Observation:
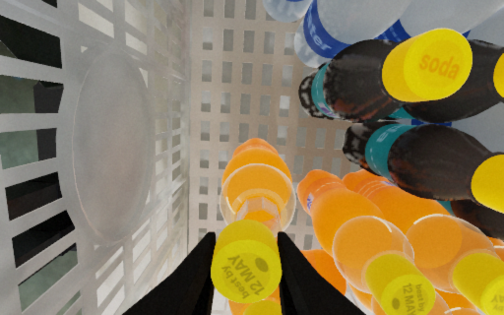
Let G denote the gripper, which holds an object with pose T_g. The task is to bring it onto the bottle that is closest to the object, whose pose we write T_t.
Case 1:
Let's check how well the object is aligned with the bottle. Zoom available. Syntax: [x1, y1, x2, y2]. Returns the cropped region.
[190, 170, 310, 290]
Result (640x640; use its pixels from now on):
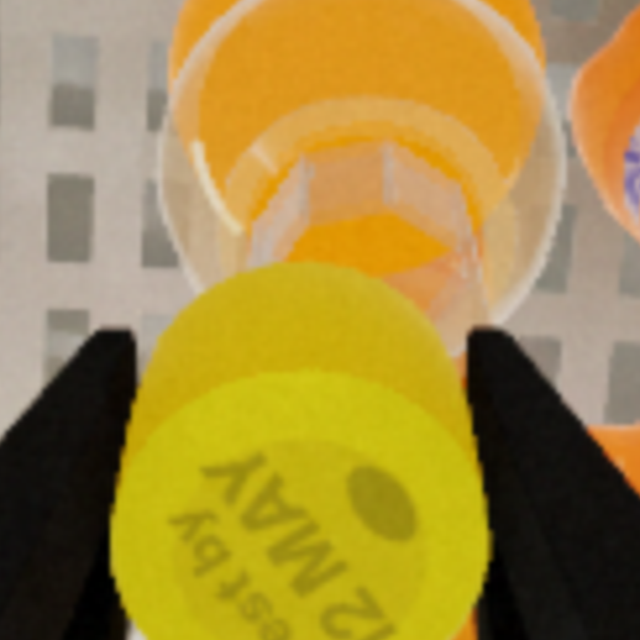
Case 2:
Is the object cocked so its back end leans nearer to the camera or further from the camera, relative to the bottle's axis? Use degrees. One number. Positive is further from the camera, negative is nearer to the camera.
0
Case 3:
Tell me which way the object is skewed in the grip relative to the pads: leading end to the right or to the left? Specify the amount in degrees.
left, 1 deg
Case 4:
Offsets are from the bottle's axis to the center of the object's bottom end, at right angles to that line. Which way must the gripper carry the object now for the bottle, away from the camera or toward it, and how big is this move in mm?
Toward the camera, 4.9 mm.
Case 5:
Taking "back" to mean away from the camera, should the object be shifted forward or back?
forward
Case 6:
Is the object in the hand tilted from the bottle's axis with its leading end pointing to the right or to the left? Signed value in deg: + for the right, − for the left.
-2
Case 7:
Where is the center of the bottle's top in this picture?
[369, 314]
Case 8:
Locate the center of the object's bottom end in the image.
[300, 411]
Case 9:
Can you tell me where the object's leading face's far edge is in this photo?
[301, 556]
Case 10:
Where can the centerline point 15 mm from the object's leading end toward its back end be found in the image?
[300, 521]
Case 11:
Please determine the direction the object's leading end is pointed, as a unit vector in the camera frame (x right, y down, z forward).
[-0.02, -0.18, 0.98]
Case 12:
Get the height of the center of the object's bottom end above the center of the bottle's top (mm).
8.1 mm
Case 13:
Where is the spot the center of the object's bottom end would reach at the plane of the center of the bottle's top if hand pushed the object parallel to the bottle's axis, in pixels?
[303, 363]
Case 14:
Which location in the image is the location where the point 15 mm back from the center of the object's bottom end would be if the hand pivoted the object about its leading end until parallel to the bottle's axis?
[295, 522]
